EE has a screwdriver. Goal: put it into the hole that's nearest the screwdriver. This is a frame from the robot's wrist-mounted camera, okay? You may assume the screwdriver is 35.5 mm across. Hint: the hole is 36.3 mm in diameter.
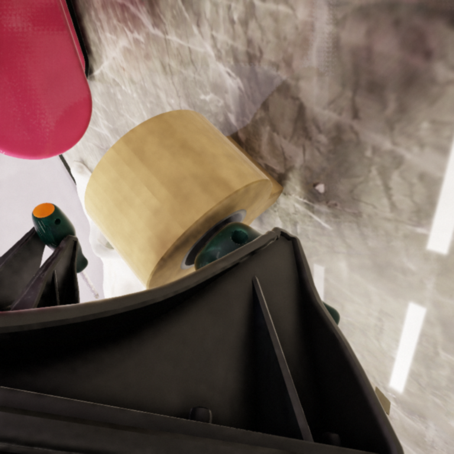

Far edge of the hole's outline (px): (219, 245)
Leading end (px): (211, 239)
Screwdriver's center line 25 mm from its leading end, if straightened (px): (250, 283)

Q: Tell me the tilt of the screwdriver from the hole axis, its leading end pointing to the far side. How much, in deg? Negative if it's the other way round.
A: -5.0

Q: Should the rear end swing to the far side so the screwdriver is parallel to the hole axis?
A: No
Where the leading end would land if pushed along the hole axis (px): (207, 235)
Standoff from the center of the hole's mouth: 2.8 mm
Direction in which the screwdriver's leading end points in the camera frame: [-0.72, -0.68, 0.15]
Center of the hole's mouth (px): (214, 240)

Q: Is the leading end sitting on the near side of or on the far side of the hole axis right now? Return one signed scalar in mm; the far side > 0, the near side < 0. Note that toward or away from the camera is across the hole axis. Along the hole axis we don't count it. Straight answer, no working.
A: -16.0

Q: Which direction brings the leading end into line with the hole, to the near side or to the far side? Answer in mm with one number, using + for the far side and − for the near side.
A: 16.0

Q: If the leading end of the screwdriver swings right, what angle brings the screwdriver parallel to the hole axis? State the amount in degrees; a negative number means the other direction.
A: 4.3
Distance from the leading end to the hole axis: 16.0 mm
